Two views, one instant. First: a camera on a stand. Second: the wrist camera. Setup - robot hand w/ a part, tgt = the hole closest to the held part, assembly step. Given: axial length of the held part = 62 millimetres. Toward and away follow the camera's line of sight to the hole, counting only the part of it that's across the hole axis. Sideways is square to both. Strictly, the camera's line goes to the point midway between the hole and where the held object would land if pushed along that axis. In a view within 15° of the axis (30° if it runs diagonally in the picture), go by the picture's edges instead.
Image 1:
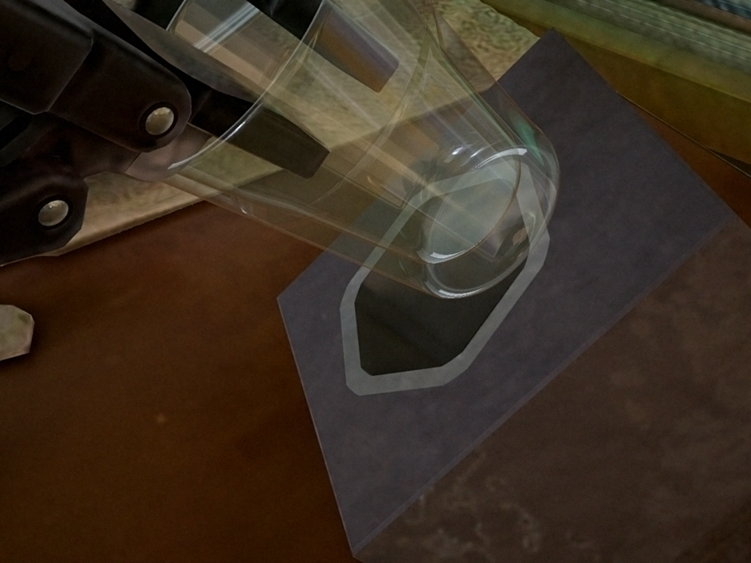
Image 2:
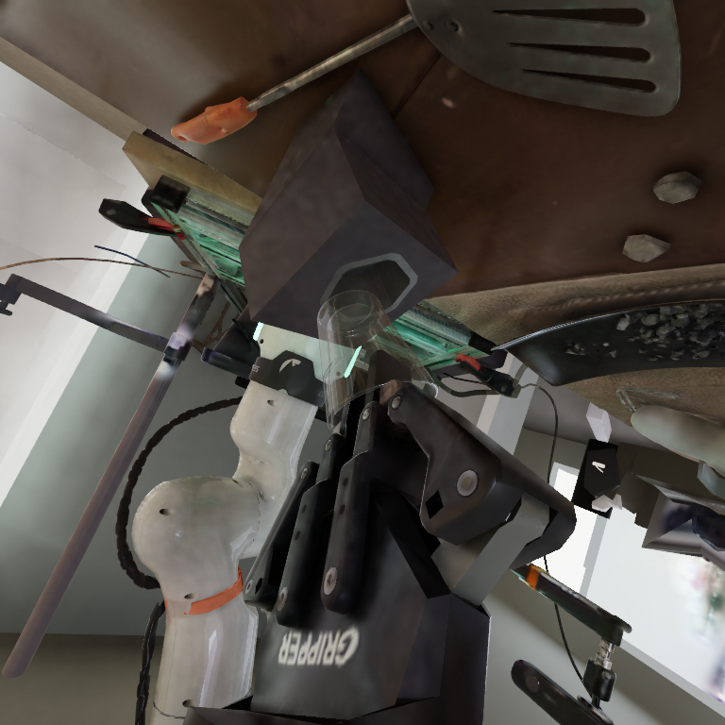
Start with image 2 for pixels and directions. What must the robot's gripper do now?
Swing the part's tail end 4° to the far side, pivoting on its leading end. Shift the part 15 mm right and 6 mm to the near side. Then slide it straight in.
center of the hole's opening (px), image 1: (436, 276)
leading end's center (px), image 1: (488, 216)
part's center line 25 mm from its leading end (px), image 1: (394, 148)
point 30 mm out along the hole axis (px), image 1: (327, 189)
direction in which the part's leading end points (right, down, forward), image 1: [0.71, 0.45, 0.55]
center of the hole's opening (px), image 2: (369, 291)
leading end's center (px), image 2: (348, 311)
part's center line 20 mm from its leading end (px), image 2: (358, 340)
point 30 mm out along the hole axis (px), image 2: (386, 336)
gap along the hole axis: 4 mm
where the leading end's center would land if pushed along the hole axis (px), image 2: (346, 306)
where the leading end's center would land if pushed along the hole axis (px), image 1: (500, 227)
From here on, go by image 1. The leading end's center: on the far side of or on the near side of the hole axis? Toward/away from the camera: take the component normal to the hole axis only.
near side
